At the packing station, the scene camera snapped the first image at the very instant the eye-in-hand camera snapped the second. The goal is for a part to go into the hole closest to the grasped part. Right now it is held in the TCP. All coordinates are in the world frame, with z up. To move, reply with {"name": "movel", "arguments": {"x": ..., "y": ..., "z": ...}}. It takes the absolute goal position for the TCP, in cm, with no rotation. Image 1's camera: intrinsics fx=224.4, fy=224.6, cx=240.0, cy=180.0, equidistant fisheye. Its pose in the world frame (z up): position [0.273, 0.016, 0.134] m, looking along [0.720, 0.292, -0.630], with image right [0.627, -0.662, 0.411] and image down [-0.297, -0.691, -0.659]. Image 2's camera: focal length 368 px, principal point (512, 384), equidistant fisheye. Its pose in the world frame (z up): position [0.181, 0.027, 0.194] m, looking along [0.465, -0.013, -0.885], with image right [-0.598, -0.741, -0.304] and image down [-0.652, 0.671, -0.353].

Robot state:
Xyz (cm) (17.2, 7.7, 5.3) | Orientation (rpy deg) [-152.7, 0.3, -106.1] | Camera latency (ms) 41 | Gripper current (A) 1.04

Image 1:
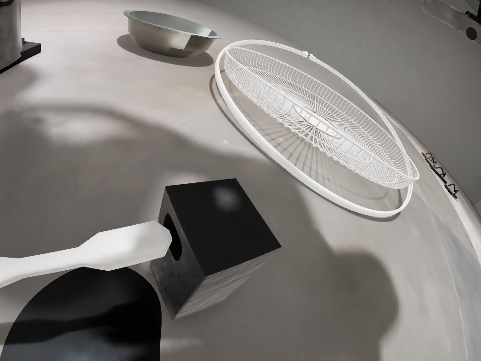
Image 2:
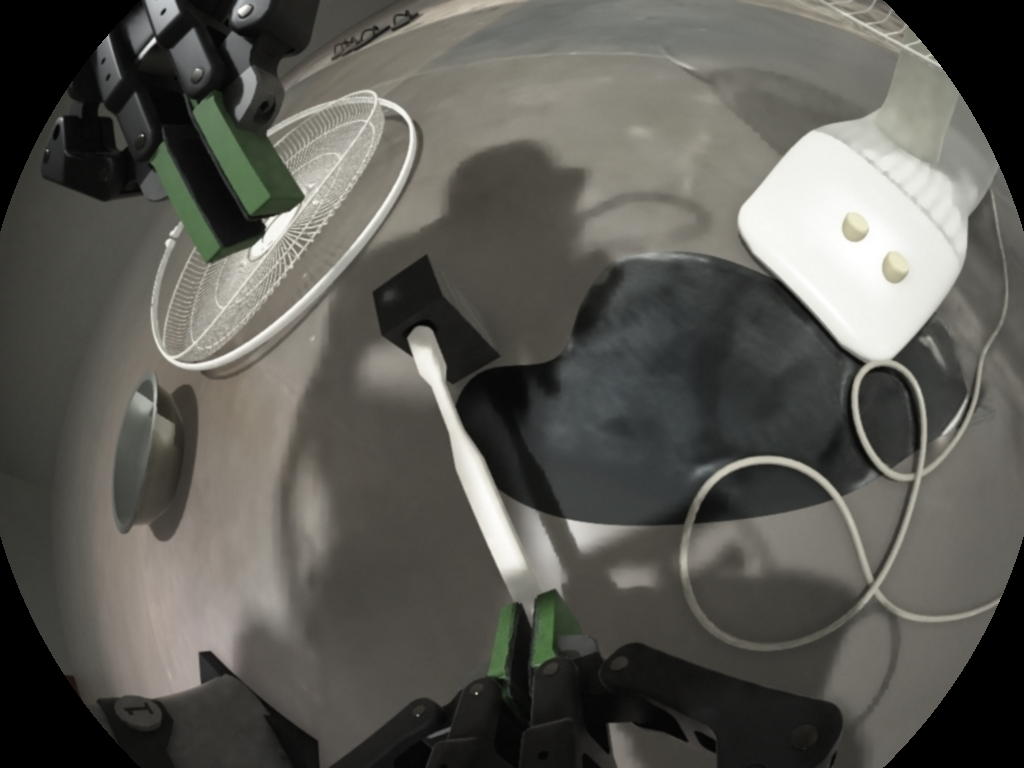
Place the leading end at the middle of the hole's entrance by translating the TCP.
{"name": "movel", "arguments": {"x": 17.5, "y": 7.8, "z": 4.8}}
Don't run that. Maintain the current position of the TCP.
{"name": "movel", "arguments": {"x": 17.2, "y": 7.7, "z": 5.3}}
